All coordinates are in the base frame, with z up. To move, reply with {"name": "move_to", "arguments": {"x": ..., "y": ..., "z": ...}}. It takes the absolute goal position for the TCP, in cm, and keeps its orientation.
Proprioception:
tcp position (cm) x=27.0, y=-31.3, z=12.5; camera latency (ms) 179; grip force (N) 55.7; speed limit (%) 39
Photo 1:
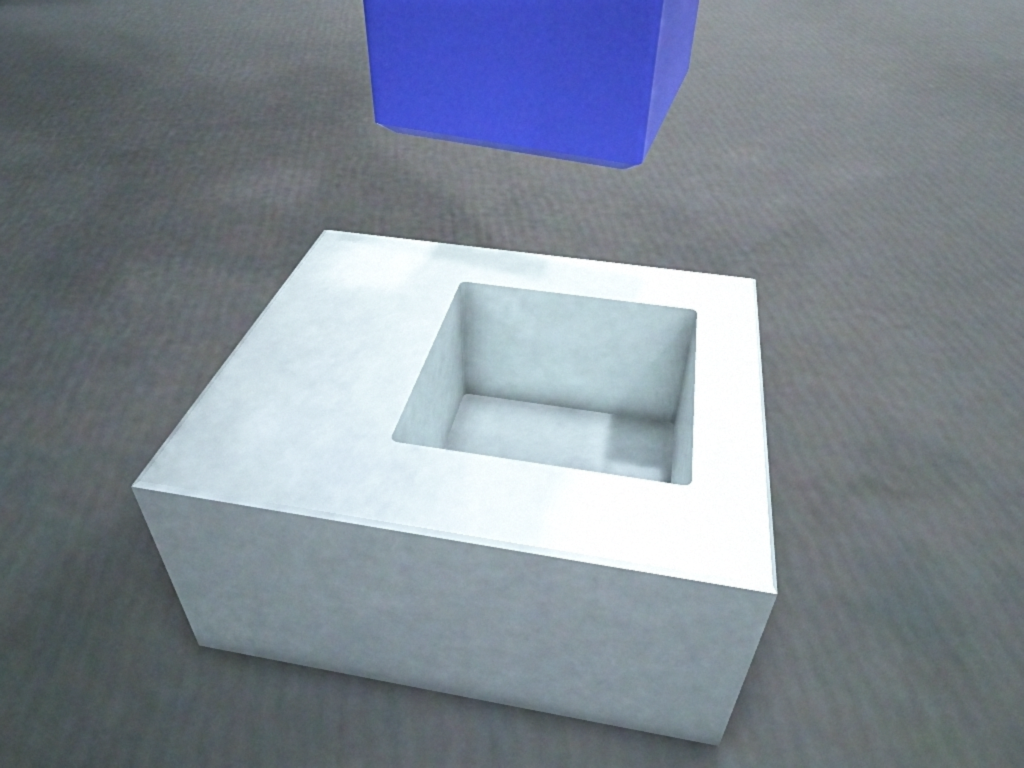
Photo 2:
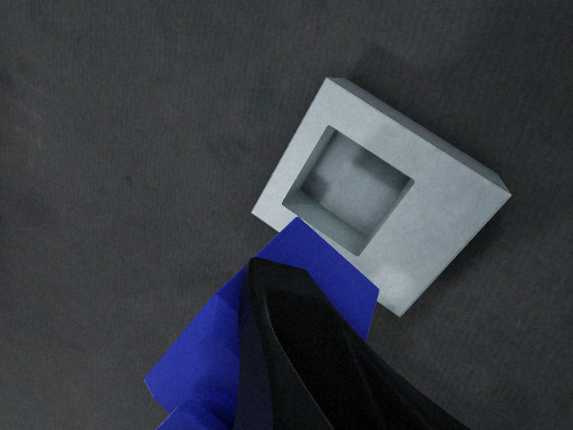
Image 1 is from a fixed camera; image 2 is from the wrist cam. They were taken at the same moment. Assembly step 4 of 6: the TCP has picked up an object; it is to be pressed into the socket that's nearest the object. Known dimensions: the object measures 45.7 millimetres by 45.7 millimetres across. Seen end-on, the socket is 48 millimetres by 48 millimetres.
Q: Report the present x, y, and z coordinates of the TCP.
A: x=27.0, y=-31.3, z=12.5
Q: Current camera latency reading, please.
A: 179 ms
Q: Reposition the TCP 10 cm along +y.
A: {"name": "move_to", "arguments": {"x": 27.0, "y": -21.3, "z": 12.5}}
